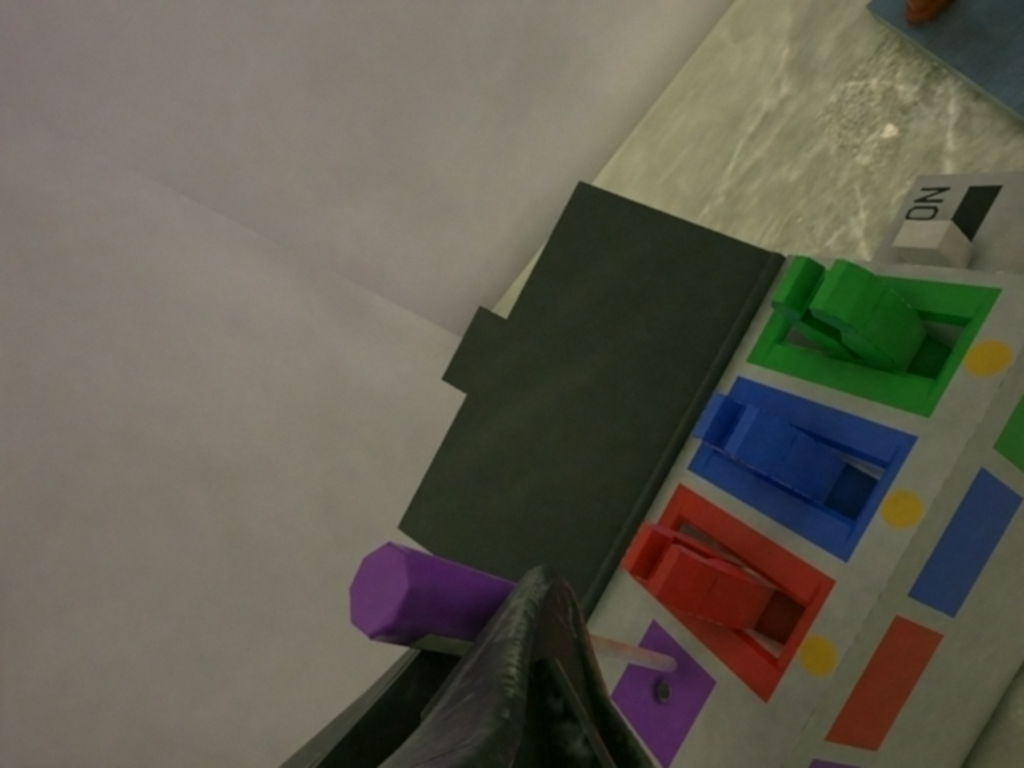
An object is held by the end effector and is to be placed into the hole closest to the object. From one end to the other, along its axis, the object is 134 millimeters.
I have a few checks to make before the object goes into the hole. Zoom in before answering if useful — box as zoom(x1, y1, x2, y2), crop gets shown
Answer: zoom(570, 570, 750, 750)
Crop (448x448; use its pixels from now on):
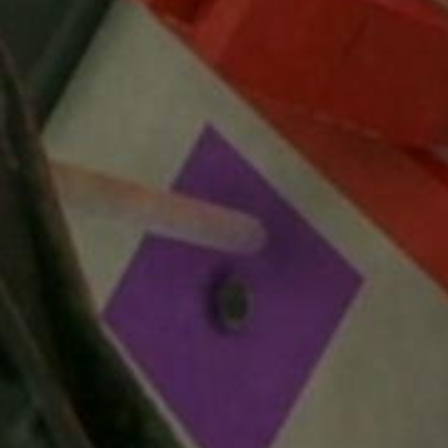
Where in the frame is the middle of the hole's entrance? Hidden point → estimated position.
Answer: (222, 299)
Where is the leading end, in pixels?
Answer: (258, 238)
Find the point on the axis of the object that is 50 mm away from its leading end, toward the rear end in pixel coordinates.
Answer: (73, 189)
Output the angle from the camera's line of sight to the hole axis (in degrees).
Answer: 41.4°
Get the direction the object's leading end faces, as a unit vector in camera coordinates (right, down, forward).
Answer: [0.60, 0.43, 0.68]
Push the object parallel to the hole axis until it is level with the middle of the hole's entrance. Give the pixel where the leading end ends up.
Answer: (274, 242)
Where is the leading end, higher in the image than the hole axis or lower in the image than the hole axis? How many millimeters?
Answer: higher, 9 mm
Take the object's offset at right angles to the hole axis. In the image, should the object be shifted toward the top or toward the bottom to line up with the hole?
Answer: Toward the bottom
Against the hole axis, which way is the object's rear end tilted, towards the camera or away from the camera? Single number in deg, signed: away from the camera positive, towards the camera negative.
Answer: -16.2
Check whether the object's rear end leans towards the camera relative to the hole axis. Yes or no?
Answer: yes
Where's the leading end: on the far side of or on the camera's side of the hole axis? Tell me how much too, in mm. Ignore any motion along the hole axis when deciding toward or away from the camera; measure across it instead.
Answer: camera's side, 8 mm
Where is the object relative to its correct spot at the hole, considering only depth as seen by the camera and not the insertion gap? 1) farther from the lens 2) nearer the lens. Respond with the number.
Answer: 2
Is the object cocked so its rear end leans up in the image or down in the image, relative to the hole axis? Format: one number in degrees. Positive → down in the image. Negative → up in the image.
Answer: 0.4
